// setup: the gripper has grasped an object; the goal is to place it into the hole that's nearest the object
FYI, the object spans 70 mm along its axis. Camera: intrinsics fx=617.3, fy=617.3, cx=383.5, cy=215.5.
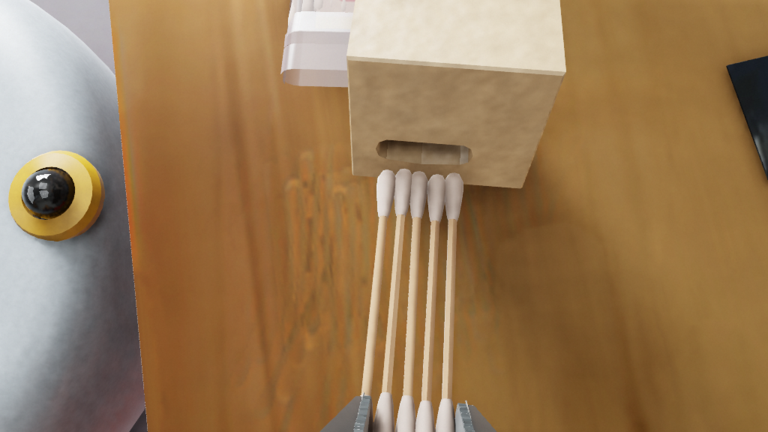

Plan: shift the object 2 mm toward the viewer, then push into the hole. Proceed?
Not yet. That move goes the wrong way. Shift the object 2 mm away from the viewer. Then guide it straight in.
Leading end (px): (421, 171)
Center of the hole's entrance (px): (423, 153)
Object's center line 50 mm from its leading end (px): (409, 369)
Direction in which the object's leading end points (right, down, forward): [0.08, -0.86, 0.50]
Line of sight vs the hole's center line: 53°
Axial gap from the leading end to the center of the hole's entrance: 7 mm
